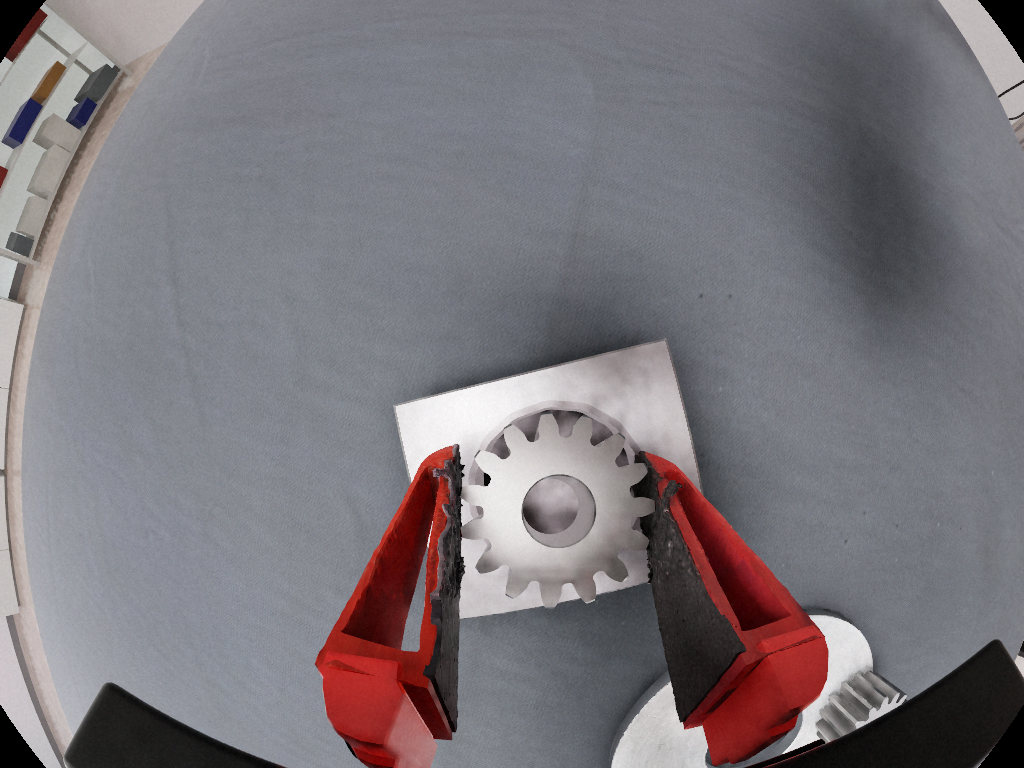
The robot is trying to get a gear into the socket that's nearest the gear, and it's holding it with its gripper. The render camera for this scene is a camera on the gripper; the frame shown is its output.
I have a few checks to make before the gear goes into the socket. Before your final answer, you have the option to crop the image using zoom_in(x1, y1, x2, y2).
zoom_in(390, 350, 710, 670)
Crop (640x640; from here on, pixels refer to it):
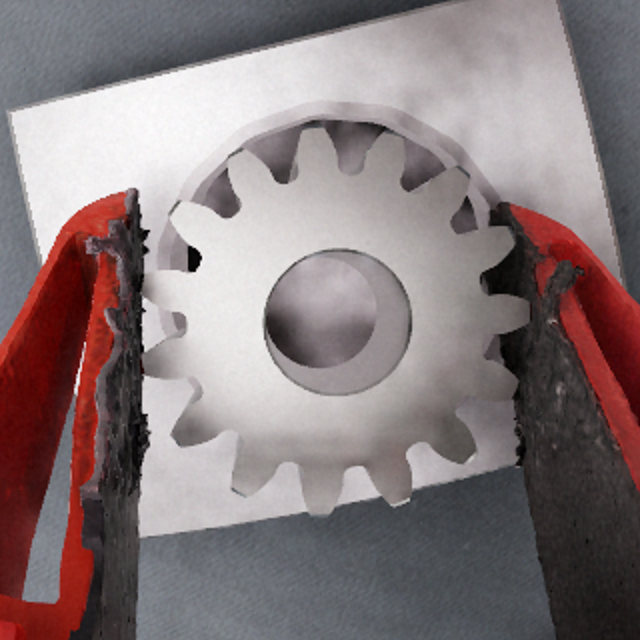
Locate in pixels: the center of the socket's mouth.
(337, 283)
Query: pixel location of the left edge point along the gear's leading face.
(162, 310)
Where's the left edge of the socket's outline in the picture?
(168, 281)
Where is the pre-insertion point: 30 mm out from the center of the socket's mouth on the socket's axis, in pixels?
(342, 327)
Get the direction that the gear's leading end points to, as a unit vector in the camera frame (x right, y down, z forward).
[0.02, 0.25, 0.97]
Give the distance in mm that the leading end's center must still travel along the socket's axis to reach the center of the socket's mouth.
Hard to tell from nearly end-on: probably 0 to 7 mm. A look from the side would help.
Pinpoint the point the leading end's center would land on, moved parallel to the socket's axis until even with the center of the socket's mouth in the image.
(320, 307)
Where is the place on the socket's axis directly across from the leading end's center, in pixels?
(338, 288)
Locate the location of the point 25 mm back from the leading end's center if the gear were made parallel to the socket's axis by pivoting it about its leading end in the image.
(320, 357)
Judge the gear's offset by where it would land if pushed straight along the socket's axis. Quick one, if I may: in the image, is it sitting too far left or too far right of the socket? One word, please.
left
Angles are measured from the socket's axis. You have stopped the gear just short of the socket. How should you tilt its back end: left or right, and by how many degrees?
Left, 4°
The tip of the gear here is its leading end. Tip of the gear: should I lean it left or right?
Right.
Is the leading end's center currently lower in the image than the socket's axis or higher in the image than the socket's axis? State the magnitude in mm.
Lower, 3.4 mm
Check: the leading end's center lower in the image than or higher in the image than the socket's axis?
Lower
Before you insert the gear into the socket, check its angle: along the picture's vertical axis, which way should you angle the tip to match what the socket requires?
Up
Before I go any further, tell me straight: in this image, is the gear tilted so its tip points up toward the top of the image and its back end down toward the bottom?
No
